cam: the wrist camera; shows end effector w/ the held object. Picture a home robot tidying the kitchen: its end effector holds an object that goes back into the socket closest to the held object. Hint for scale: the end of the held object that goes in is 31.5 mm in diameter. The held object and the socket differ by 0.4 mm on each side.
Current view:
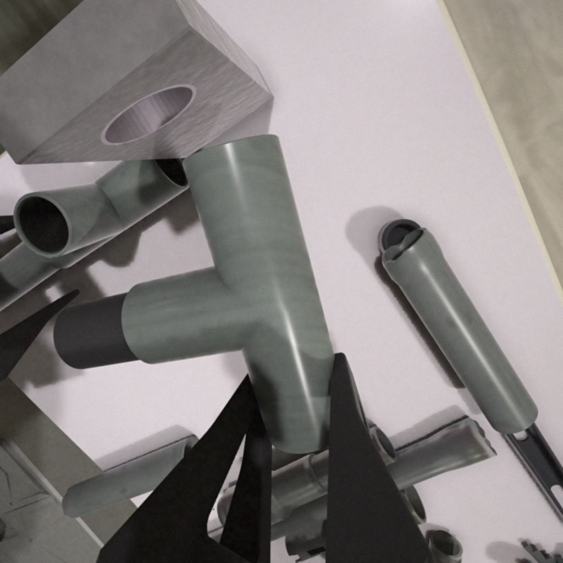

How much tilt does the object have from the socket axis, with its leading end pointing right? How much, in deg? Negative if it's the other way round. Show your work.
Leading end at (230, 149)
50 mm back along its center line: (272, 296)
If it were straight, that would be at (307, 281)
The difference has a component of 37.6 px left
At about 2.89 px/mm, that's 37.6 / 2.89 = 13.0 mm
Its back end leans asin(13.0 / 50) = 15° that way, so its leading end points right
Answer: 15
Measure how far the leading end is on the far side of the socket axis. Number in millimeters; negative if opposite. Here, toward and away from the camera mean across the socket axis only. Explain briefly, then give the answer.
Leading end at (230, 149), socket at (150, 116)
Gap along the axis ≈ 23.4 mm
Pushed straight in, it lands at (189, 79)
Its miss has a component of 11.5 px toward the camera
Scale that way ≈ 1.07 px/mm
Offset = 11.5 / 1.07 = 10.7 mm
Answer: -10.7
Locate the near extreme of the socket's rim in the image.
(137, 102)
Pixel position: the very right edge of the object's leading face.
(278, 136)
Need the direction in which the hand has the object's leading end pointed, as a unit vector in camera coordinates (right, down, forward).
[-0.26, -0.94, -0.22]
